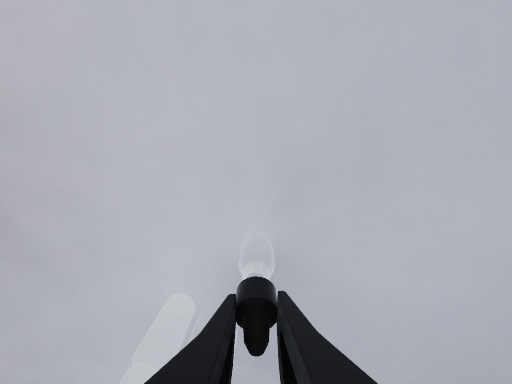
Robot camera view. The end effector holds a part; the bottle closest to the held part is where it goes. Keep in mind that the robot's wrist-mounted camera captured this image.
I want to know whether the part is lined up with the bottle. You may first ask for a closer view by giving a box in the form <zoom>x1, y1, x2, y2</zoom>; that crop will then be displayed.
<zoom>200, 230, 340, 370</zoom>
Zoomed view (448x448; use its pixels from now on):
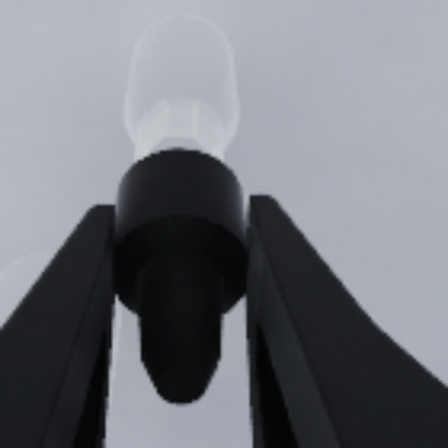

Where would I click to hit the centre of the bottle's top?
[178, 171]

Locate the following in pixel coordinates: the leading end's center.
[179, 201]

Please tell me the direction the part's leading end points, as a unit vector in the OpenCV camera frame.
[0.01, -0.32, 0.95]

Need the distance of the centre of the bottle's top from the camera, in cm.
12.8 cm

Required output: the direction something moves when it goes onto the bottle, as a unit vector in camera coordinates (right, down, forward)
[0.02, -0.16, 0.99]

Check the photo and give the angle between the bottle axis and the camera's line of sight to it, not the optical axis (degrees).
29.0

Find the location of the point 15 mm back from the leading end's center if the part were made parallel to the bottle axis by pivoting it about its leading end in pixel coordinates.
[177, 266]

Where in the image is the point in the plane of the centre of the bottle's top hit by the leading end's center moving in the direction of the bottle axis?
[180, 185]

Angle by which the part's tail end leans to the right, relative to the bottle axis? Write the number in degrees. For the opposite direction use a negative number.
0.8

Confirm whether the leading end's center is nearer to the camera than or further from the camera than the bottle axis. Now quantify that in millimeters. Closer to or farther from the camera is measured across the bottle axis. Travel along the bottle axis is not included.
2.4 mm further

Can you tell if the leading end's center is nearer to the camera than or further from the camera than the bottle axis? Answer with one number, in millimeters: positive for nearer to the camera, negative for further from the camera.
-2.4

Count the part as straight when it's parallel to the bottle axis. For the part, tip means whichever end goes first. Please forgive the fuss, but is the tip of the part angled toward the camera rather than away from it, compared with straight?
Yes
